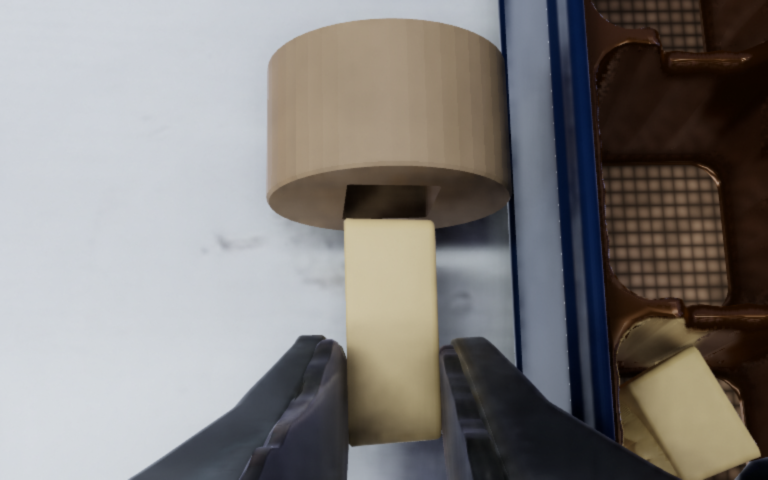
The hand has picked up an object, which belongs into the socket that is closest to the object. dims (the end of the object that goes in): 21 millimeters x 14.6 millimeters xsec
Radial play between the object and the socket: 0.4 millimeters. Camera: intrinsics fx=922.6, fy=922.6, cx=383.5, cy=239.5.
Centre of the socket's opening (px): (389, 203)
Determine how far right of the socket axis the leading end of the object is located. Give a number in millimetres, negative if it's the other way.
-0.2
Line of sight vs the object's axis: 83 degrees
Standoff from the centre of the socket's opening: 4.2 mm
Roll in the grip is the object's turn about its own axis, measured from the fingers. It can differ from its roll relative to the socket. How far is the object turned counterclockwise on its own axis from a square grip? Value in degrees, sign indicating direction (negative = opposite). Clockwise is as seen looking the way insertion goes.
-2
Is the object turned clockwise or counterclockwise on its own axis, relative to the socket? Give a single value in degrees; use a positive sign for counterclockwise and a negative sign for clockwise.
4
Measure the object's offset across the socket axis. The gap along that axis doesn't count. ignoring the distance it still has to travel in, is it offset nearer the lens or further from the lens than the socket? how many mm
nearer the lens, 2.1 mm
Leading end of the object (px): (388, 224)
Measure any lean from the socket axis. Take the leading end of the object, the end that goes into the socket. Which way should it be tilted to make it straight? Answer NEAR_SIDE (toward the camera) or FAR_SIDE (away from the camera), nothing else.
FAR_SIDE
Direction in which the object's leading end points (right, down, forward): [-0.03, -0.99, 0.11]
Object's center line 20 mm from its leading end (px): (392, 343)
